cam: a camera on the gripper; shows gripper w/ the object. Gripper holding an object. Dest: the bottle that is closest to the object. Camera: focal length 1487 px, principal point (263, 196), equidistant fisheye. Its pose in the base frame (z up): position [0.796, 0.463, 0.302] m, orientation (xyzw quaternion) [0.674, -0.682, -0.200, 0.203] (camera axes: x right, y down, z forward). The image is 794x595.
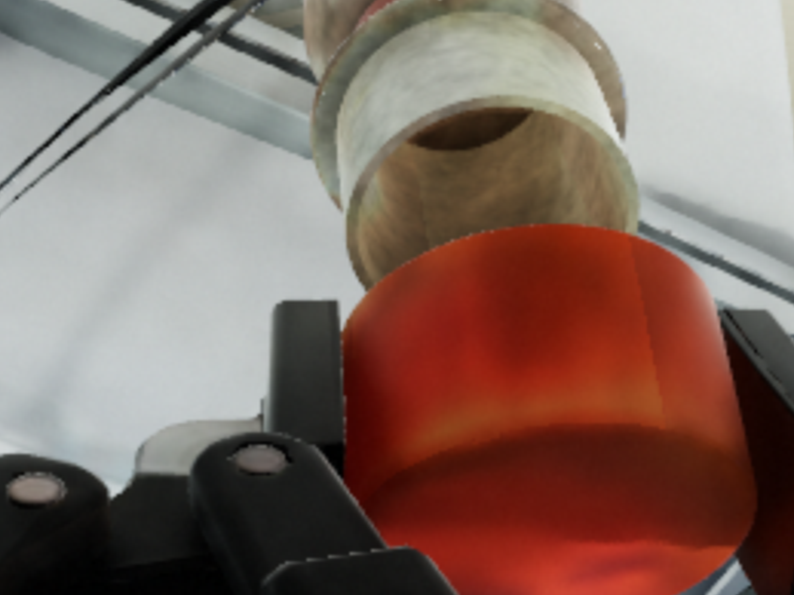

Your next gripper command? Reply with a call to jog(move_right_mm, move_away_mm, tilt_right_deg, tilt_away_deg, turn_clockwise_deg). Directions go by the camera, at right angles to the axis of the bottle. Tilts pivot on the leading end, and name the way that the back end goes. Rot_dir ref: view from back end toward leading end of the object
jog(-0.5, 1.7, 5, -13, 0)
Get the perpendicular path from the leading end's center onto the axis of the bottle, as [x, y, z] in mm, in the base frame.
[-1.8, 0.0, 0.0]
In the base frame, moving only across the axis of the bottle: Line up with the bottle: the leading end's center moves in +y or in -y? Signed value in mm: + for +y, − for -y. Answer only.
0
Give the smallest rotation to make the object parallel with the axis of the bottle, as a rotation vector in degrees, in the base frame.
[1, 14, 0]
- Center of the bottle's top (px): (494, 225)
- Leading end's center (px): (528, 350)
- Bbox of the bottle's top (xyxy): [344, 94, 639, 343]
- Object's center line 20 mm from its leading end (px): (547, 504)
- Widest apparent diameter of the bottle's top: 298 px
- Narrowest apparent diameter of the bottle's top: 243 px
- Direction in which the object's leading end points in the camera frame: [0.01, -0.73, 0.68]
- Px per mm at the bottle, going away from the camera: 6.5
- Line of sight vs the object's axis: 54°
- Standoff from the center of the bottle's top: 27 mm
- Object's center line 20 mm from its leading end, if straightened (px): (556, 474)
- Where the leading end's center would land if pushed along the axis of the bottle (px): (495, 214)
